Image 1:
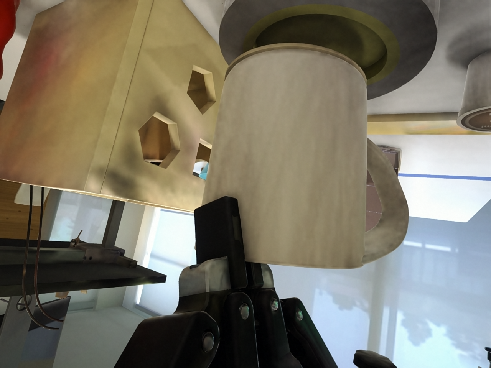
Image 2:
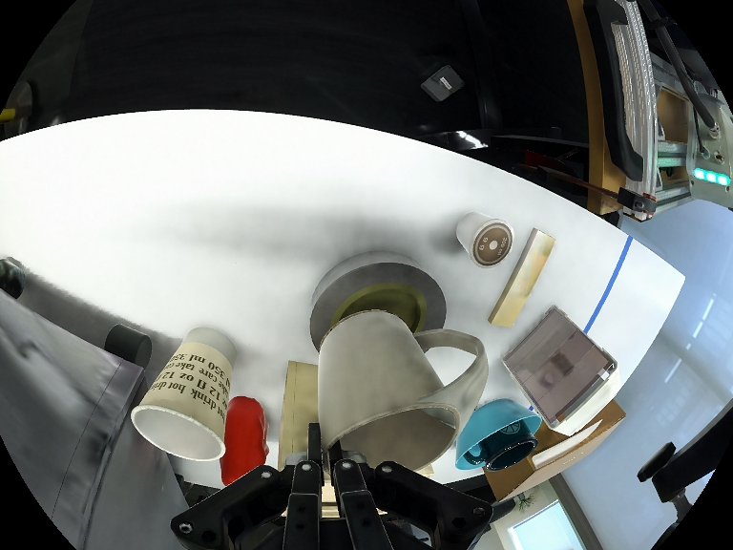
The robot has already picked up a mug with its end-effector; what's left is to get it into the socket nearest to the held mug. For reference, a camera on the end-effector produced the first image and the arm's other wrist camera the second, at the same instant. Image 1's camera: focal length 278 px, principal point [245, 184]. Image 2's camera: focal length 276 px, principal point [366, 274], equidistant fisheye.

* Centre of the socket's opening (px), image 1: [316, 60]
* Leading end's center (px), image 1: [293, 86]
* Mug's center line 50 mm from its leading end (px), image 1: [284, 165]
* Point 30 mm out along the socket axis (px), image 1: [310, 101]
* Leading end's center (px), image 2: [365, 350]
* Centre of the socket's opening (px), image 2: [381, 327]
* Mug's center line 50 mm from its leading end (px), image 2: [377, 392]
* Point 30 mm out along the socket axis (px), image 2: [387, 348]
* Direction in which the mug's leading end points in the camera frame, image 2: [-0.17, -0.39, 0.90]
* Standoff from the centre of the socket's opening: 29.0 mm
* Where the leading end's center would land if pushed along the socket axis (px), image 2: [360, 329]
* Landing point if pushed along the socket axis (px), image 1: [300, 44]
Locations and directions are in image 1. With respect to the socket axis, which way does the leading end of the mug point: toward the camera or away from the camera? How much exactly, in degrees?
Away, 2°
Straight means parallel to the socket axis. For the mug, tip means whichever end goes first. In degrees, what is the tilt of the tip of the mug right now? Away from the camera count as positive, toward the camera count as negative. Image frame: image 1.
+2°
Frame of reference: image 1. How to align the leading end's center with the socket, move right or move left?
Right
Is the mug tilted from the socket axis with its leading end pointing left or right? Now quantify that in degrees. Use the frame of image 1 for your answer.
Left, 3°
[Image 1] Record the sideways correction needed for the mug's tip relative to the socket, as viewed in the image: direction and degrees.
Right, 3°
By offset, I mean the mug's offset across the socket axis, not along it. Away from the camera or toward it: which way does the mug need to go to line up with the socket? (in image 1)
away
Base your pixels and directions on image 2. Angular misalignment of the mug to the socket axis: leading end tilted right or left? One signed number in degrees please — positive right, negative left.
-1
